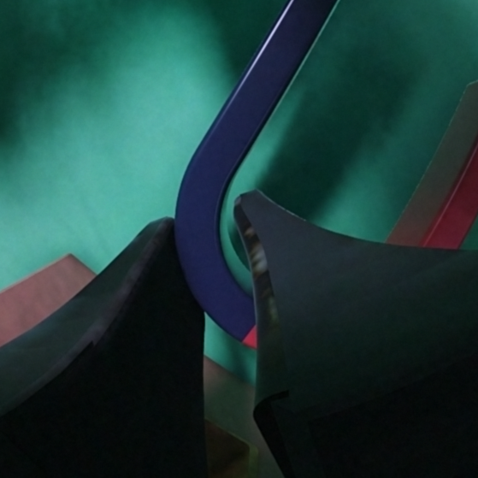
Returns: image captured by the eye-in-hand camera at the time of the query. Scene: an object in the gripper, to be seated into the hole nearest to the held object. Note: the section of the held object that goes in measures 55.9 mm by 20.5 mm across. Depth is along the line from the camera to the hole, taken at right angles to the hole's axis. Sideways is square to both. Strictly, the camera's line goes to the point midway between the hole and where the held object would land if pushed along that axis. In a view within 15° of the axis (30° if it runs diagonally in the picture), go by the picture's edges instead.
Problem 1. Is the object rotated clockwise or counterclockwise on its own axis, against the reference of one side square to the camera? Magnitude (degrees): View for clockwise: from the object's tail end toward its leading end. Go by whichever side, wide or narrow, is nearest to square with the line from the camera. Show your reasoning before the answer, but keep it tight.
Across its leading end, its midline runs from (207, 304) to (273, 344)
Square to the camera, that would run from (208, 301) to (273, 347)
So it's rolled about 12° counterclockwise
=> counterclockwise, 12 deg

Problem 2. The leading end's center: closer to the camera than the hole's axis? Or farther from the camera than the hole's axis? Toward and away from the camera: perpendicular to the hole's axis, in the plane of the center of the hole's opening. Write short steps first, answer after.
Leading end at (240, 324), hole at (152, 416)
Gap along the axis ≈ 29.8 mm
Pushed straight in, it lands at (167, 401)
Its miss has a component of 20.7 px farther from the camera
Scale that way ≈ 2.38 px/mm
Offset = 20.7 / 2.38 = 8.7 mm
=> farther

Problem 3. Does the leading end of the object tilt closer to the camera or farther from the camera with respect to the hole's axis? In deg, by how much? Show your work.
If it were straight, the object would be seen about 69° from end-on
It's seen about 70° from end-on
Its tail end leans 70 - 69 = 1° farther from the camera, so its leading end points closer to the camera
=> closer, 1 deg

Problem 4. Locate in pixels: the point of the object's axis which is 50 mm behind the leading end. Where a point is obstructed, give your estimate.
(363, 137)

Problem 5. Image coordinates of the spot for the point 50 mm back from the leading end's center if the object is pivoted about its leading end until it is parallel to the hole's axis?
(378, 146)
